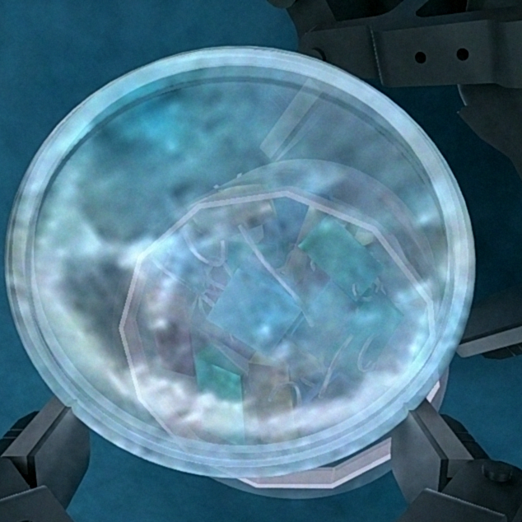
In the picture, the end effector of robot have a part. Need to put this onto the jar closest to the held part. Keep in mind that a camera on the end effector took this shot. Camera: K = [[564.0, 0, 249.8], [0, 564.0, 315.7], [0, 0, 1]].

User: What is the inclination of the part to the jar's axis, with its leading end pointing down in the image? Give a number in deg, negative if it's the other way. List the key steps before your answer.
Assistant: Leading end at (240, 282)
10 mm back along its center line: (239, 300)
If it were straight, that would be at (229, 295)
The difference has a component of 4.7 px down in the image
At about 4.25 px/mm, that's 4.7 / 4.25 = 1.1 mm
Its back end leans asin(1.1 / 10) = 6° that way, so its leading end points up in the image
Final answer: -6

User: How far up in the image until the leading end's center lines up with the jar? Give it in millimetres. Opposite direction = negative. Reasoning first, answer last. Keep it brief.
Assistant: Leading end at (240, 282), jar at (270, 355)
Gap along the axis ≈ 19.9 mm
Pushed straight on, it lands at (260, 259)
Its miss has a component of 94.4 px up in the image
Scale that way ≈ 3.37 px/mm
Offset = 94.4 / 3.37 = 28.0 mm
Final answer: -28.0

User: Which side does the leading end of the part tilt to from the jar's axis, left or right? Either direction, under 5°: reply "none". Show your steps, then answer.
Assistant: Leading end at (240, 282)
10 mm back along its center line: (239, 300)
If it were straight, that would be at (229, 295)
The difference has a component of 10.3 px right
At about 4.36 px/mm, that's 10.3 / 4.36 = 2.4 mm
Its back end leans asin(2.4 / 10) = 14° that way, so its leading end points left
Final answer: Left
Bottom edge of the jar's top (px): (268, 488)
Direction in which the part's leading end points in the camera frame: [0.01, -0.47, 0.88]
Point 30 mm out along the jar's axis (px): (243, 408)
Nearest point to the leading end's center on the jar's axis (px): (253, 388)
